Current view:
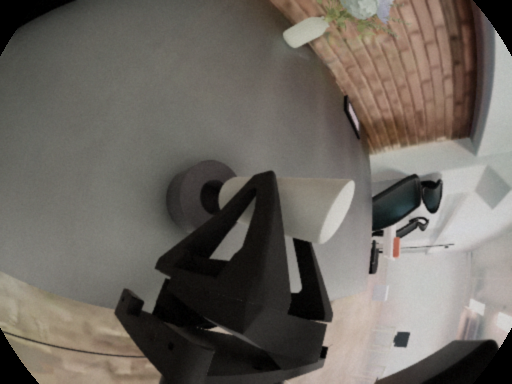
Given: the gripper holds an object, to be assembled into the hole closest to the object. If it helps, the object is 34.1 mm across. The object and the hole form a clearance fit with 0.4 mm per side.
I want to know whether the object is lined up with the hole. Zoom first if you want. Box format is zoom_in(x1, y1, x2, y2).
zoom_in(160, 130, 390, 360)
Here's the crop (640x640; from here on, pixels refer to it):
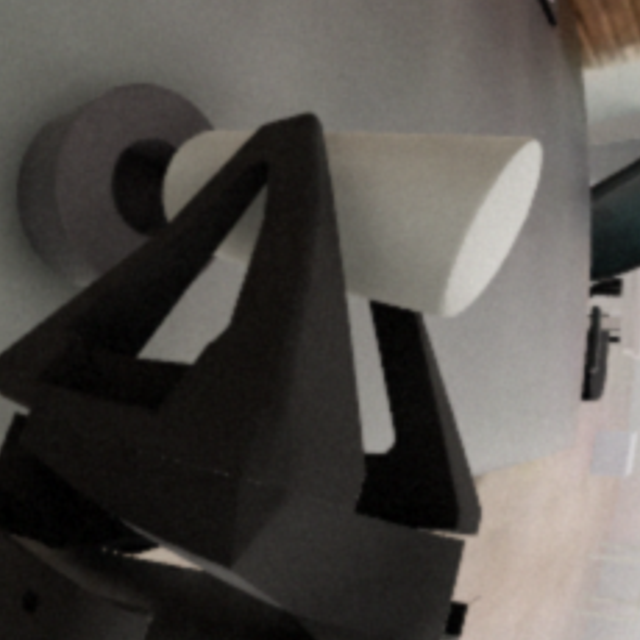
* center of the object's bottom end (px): (212, 191)
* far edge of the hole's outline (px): (193, 181)
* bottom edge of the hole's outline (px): (162, 236)
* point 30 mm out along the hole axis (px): (208, 178)
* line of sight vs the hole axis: 34.2 degrees
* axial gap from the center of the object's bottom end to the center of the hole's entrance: 42.8 mm
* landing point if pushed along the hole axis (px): (132, 202)
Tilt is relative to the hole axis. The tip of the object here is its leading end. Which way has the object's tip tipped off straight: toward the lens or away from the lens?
Away from the lens, by 4.3°.
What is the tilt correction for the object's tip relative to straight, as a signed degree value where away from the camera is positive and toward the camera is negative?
-4.3°
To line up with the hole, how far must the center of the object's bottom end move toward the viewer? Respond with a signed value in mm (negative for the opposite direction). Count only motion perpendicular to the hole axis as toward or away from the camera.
-10.1
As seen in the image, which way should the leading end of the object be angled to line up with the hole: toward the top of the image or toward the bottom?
bottom
